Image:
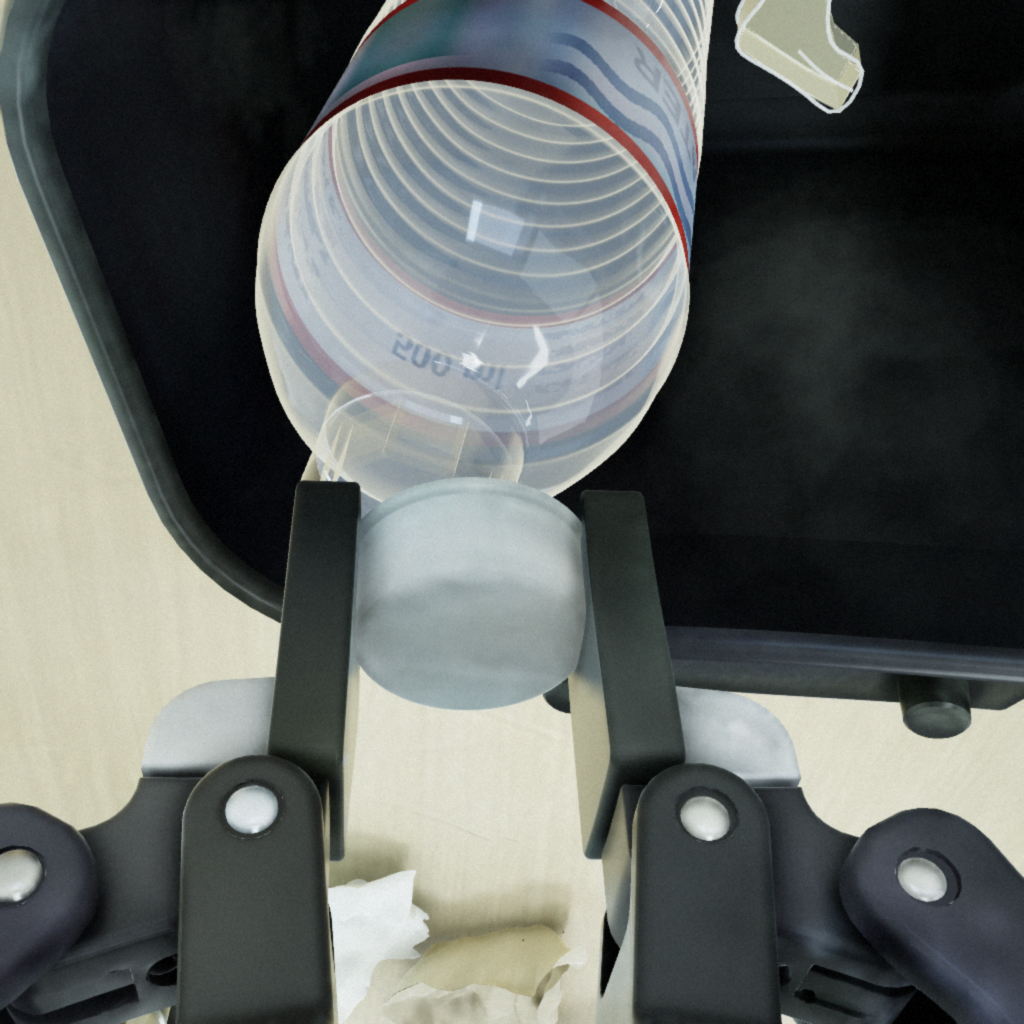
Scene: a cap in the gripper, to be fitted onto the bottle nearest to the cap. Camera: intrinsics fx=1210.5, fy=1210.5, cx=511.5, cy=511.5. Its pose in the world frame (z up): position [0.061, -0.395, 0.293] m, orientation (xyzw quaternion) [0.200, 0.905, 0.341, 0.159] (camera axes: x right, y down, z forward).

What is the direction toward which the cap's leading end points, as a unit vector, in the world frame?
[0.14, -0.15, -0.98]
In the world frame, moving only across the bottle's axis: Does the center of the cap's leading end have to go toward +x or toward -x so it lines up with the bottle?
+x
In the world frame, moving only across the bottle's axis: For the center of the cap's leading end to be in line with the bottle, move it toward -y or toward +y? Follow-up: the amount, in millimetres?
6.4 mm -y
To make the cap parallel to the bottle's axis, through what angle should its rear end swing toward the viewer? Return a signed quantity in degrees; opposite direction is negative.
1
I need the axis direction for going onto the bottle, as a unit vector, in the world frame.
[0.00, 0.00, -1.00]
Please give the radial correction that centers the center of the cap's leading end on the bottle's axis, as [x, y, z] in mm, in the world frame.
[6.7, -6.4, 0.0]
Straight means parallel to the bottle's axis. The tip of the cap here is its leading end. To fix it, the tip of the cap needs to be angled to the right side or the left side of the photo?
It needs to be angled to the right side.
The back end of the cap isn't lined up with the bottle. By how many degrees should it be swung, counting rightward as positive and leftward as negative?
-12°
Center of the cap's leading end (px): (469, 562)
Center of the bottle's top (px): (400, 519)
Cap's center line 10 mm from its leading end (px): (471, 630)
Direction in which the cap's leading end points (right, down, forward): [-0.04, -0.73, 0.68]
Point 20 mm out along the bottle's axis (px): (359, 647)
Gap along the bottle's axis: 3.5 mm
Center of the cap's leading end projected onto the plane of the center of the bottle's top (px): (474, 541)
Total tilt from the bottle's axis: 12 degrees
